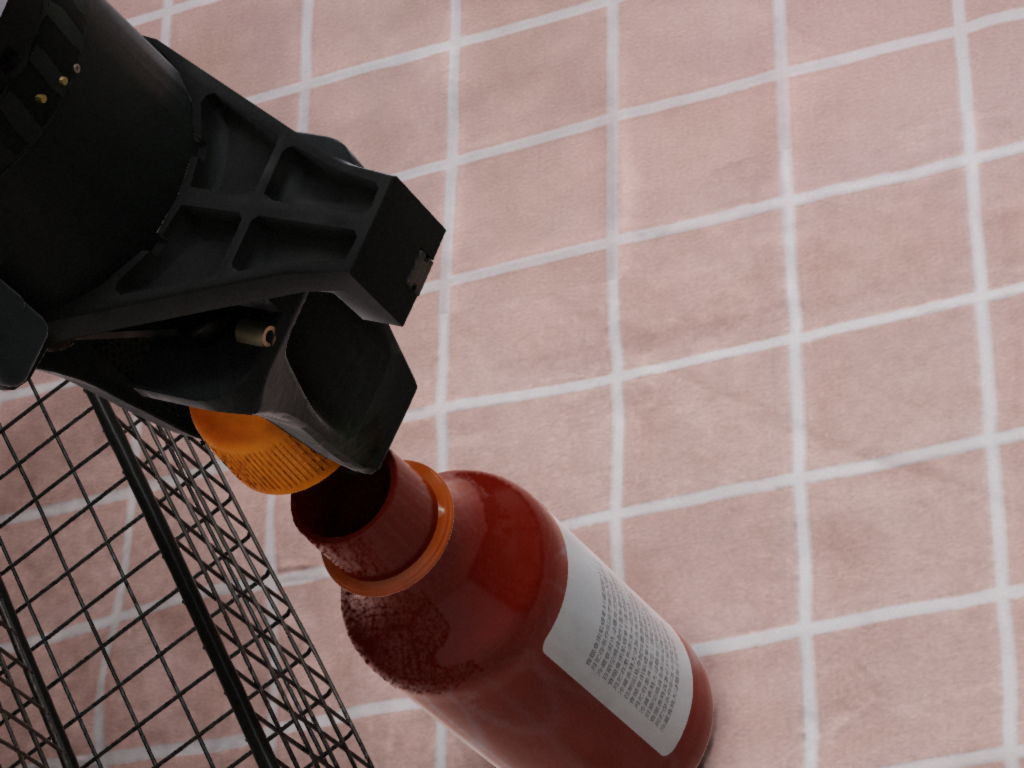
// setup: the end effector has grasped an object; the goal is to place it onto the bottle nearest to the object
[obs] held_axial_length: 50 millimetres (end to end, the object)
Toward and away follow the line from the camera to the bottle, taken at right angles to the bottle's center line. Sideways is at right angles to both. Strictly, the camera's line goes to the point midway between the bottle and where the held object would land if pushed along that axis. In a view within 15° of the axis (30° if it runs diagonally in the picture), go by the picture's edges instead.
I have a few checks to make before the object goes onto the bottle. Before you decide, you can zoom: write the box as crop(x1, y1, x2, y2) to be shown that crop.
crop(140, 270, 460, 590)
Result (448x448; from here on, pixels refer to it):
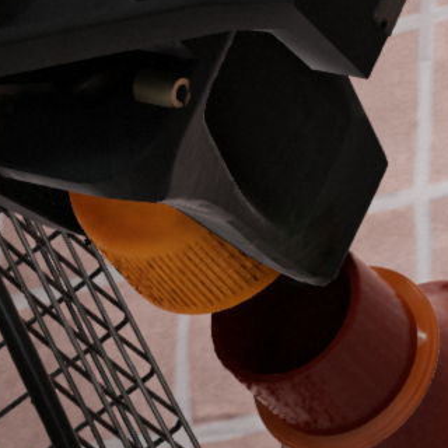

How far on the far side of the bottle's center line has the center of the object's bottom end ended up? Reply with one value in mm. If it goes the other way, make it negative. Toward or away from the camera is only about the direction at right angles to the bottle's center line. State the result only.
16.8

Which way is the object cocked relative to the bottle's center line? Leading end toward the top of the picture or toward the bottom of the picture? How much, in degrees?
Down, 1 deg

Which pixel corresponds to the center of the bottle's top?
x=284, y=306

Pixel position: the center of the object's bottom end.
x=220, y=215

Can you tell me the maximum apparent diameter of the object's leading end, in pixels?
226 px

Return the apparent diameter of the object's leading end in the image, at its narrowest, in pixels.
168 px

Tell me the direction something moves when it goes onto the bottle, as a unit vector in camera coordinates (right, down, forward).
[0.43, 0.44, 0.79]

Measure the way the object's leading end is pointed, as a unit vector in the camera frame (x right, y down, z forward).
[0.43, 0.47, 0.77]

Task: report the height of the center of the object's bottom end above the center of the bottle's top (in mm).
3.9 mm

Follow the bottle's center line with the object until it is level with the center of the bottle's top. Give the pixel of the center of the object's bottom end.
x=233, y=227

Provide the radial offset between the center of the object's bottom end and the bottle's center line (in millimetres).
17.2 mm
